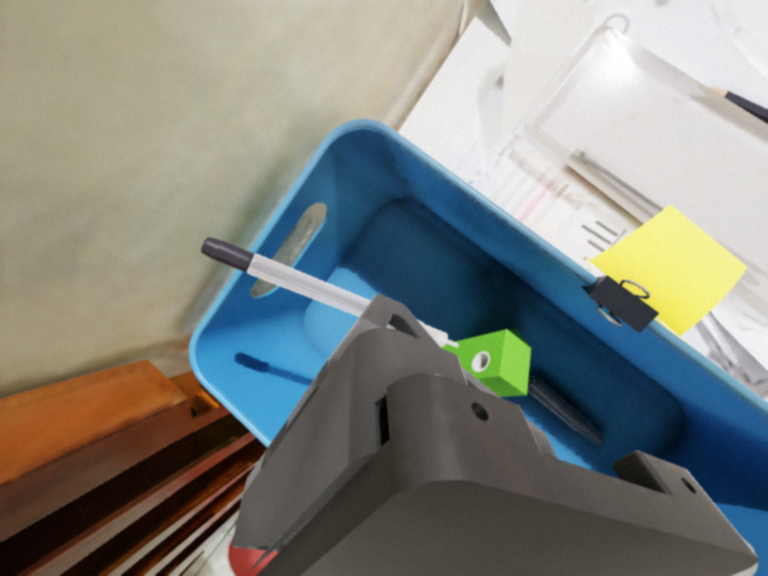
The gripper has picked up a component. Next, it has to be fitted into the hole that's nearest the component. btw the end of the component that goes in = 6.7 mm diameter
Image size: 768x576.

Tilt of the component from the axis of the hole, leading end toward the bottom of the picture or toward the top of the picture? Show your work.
Leading end at [458, 345]
50 mm back along its center line: [365, 308]
If it were straight, that would be at [376, 288]
The difference has a component of 23.3 px toward the bottom of the picture
At about 2.37 px/mm, that's 23.3 / 2.37 = 9.8 mm
Its rear end leans asin(9.8 / 50) = 11° that way, so its leading end points toward the top of the picture
So: Up
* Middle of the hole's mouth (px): [480, 361]
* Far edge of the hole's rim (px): [475, 358]
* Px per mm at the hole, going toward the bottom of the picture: 2.0
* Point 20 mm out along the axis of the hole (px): [453, 342]
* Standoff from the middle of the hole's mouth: 18.2 mm
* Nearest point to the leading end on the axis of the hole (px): [455, 343]
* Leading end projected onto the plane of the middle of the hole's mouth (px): [483, 363]
